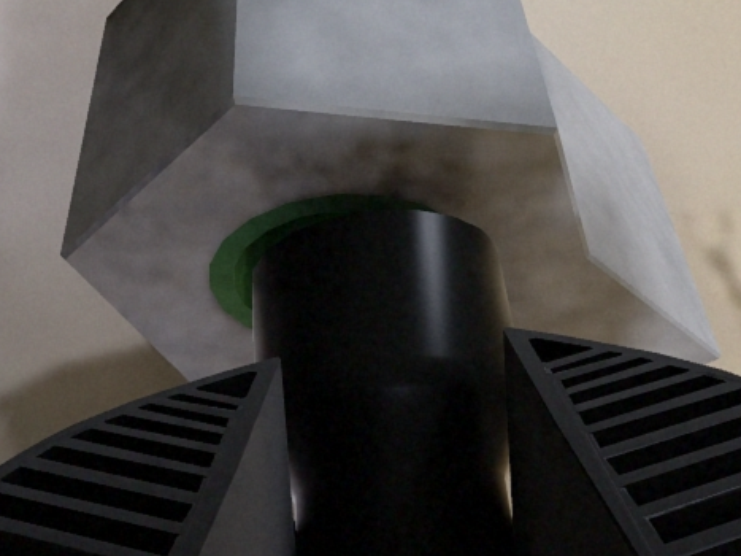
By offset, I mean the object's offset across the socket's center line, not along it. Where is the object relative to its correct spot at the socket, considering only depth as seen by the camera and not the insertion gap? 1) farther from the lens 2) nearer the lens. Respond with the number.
2
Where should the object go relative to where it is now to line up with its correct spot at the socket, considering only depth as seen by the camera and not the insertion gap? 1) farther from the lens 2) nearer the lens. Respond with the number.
1
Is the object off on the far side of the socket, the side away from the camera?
No
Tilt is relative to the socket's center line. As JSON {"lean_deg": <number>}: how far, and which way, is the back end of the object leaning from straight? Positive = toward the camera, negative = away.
{"lean_deg": -5}
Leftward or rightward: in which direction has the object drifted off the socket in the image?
Rightward
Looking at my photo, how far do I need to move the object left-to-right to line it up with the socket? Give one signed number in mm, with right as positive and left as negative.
-3.6 mm
